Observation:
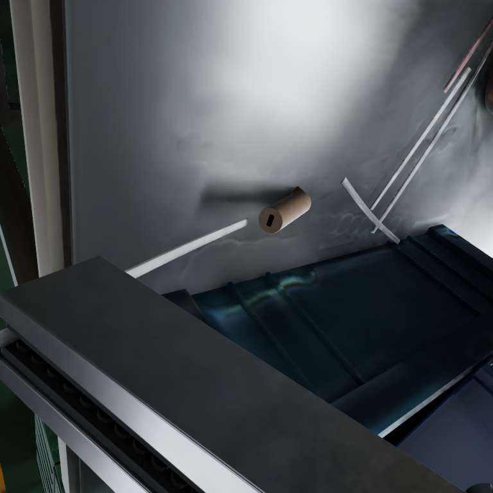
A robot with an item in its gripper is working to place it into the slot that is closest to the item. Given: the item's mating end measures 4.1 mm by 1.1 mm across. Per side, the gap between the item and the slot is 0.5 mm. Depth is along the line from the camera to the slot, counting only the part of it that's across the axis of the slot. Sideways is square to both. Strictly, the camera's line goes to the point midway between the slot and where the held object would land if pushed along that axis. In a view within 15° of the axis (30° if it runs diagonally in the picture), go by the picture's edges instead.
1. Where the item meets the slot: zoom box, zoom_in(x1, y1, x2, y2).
zoom_in(190, 160, 290, 260)
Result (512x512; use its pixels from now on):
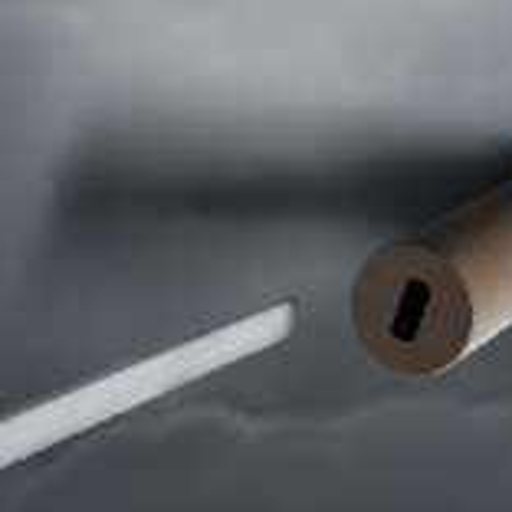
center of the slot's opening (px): (410, 310)
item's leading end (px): (287, 316)
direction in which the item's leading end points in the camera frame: [0.40, -0.25, 0.88]
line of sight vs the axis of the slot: 27°
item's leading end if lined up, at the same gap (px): (404, 314)
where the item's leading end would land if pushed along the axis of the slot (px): (294, 313)

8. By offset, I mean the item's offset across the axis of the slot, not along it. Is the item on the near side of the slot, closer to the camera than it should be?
No

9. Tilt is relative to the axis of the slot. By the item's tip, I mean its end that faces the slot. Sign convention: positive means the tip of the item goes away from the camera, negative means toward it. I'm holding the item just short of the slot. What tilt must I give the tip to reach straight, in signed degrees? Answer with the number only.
-4

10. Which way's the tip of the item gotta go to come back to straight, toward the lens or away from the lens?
Toward

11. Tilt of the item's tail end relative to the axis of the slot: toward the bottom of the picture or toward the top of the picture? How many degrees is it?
up, 1°

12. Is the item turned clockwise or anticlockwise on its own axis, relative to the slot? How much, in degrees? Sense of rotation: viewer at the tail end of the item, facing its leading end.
anticlockwise, 2°
